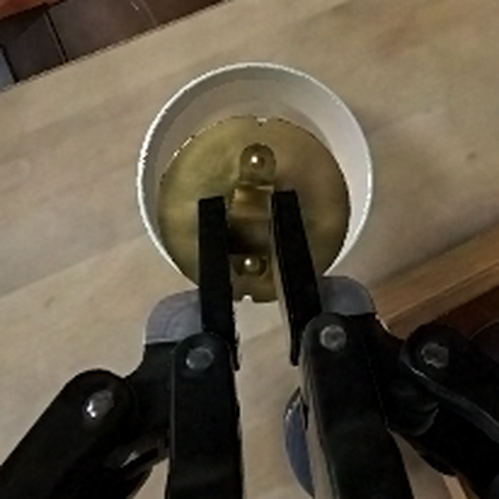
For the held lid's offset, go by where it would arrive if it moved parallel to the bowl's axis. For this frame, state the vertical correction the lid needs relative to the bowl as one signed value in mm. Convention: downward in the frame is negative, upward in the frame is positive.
+10 mm
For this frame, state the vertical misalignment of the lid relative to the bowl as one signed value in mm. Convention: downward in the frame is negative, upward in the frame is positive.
-10 mm
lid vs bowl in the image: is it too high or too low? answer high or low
low
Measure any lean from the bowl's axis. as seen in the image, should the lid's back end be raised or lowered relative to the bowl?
it should be raised.
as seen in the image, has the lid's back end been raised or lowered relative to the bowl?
it's been lowered.
